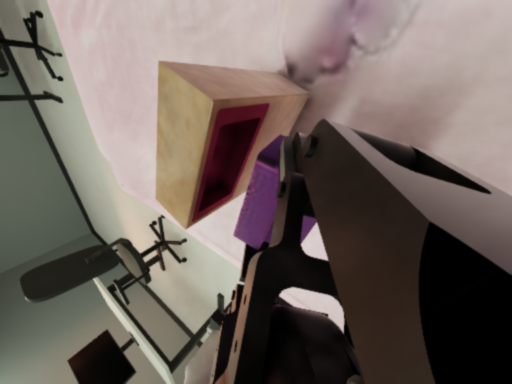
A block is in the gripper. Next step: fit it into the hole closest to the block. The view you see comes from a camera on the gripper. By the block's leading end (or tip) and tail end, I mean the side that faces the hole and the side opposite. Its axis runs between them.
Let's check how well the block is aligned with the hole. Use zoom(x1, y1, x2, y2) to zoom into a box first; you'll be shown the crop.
zoom(170, 50, 390, 270)
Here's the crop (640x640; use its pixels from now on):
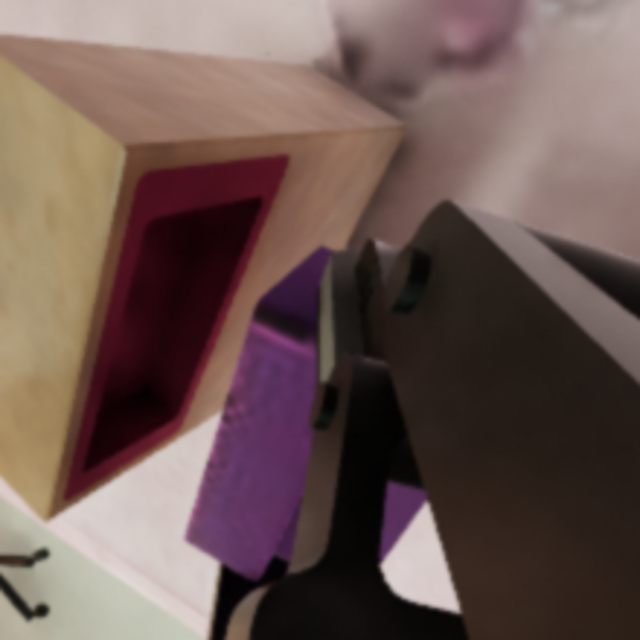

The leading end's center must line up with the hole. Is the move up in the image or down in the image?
Down

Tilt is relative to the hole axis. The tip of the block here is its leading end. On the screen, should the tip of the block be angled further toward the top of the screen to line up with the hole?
Yes

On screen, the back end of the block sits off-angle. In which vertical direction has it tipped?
Up

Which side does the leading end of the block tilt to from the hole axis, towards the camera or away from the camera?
Towards

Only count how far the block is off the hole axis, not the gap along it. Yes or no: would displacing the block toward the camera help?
Yes

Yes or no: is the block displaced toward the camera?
No
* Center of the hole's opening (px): (166, 345)
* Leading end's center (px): (247, 403)
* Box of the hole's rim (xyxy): [81, 195, 265, 474]
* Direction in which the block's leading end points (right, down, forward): [-0.87, -0.46, 0.18]
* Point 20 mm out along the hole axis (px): (235, 403)
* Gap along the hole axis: 21 mm
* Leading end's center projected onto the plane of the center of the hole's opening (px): (176, 343)
